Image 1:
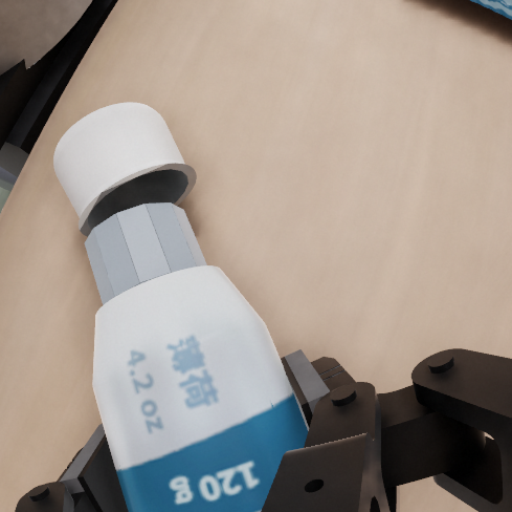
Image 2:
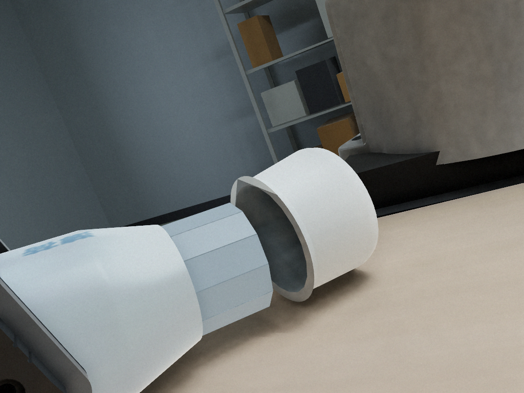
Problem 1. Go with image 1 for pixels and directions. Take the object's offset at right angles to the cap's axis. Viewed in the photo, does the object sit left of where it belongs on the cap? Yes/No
Yes
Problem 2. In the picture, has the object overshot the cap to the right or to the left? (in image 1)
It has overshot to the left.
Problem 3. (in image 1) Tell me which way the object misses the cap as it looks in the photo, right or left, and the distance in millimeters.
Left, 4.8 millimeters
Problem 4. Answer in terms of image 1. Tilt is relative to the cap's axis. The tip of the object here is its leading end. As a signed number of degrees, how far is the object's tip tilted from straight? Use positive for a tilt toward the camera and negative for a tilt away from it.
-5°
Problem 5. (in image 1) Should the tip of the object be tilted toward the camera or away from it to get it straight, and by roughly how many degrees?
Toward the camera, 5°
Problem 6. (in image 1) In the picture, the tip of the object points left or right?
right
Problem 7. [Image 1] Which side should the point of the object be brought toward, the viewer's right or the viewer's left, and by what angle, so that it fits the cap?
The viewer's left, 6°
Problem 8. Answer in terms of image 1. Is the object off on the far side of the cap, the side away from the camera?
Yes
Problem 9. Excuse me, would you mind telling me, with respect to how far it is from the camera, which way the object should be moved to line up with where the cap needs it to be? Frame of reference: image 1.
Nearer the camera
